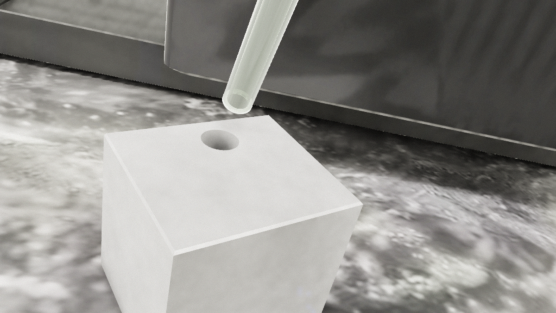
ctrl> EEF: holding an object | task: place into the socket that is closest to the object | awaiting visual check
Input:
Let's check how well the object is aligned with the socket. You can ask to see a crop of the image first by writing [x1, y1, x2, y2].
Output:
[110, 0, 350, 240]
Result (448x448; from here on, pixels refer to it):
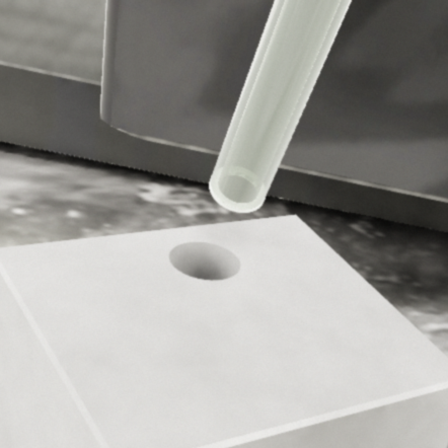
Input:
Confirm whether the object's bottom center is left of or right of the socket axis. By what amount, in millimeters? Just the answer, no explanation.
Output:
right, 3.2 mm
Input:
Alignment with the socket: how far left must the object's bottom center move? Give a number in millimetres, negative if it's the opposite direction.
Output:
3.2
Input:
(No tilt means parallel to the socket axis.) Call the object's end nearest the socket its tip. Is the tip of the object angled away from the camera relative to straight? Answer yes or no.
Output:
yes
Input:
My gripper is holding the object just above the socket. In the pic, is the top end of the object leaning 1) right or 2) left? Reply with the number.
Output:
1
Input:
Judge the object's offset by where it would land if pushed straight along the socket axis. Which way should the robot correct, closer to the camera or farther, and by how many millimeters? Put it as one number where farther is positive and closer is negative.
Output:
-7.0 mm
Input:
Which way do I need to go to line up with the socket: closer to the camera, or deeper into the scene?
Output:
Closer to the camera.
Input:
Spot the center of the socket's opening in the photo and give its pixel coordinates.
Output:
(205, 260)
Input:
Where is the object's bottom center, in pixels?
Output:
(237, 190)
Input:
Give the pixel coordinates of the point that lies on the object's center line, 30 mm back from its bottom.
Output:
(291, 54)
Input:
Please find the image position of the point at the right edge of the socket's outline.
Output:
(240, 266)
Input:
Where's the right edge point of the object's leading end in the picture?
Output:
(264, 198)
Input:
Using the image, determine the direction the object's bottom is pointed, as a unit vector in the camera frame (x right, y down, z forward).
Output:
[-0.33, 0.57, 0.75]
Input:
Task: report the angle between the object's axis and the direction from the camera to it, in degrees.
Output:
45°
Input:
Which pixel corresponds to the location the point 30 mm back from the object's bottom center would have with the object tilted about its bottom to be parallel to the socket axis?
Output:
(269, 16)
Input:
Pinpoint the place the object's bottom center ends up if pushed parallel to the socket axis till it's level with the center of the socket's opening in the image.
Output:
(227, 244)
